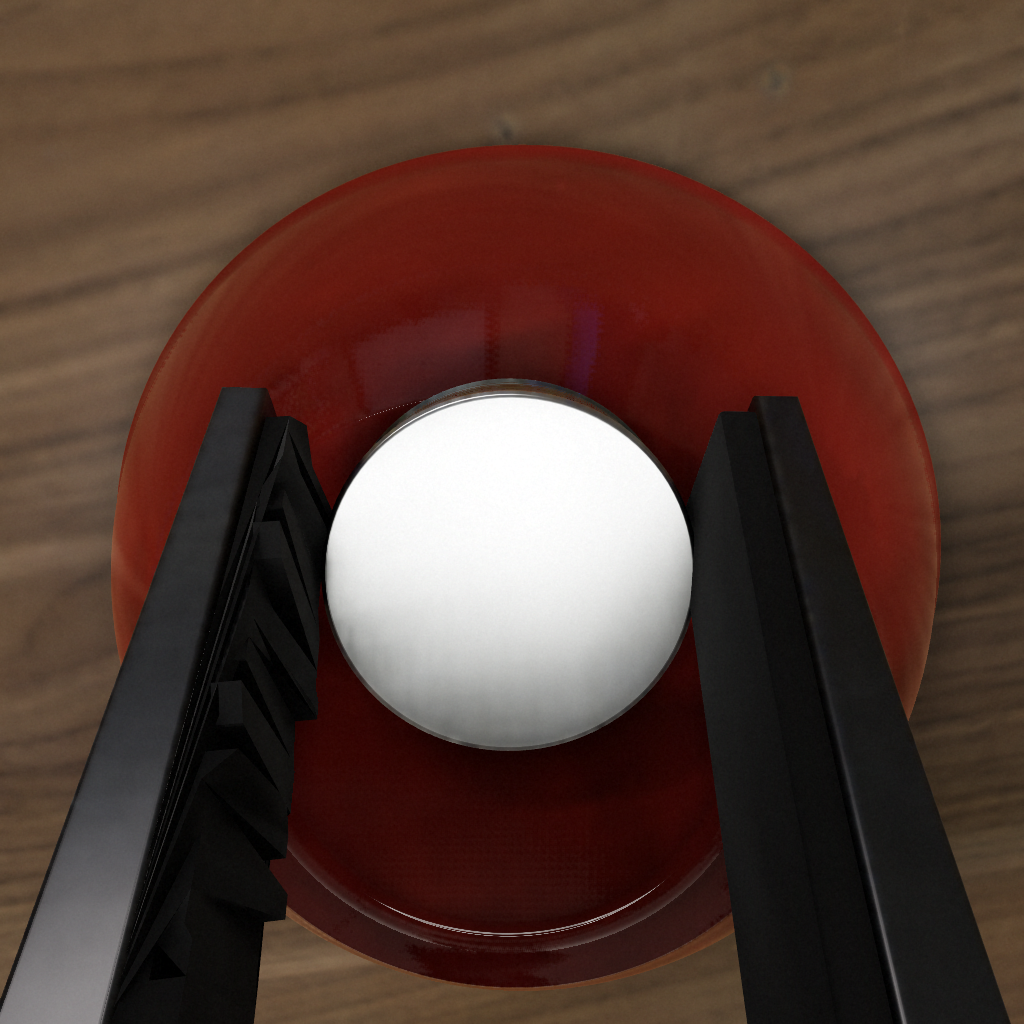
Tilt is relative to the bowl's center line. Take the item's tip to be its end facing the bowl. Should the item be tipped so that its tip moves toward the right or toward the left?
Its tip should move toward the right.
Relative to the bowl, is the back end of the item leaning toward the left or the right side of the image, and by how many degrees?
Toward the right side, 3 degrees
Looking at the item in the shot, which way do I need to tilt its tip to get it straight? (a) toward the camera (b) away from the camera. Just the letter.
a
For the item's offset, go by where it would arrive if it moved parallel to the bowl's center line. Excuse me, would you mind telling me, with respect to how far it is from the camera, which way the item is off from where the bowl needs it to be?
Too near the camera
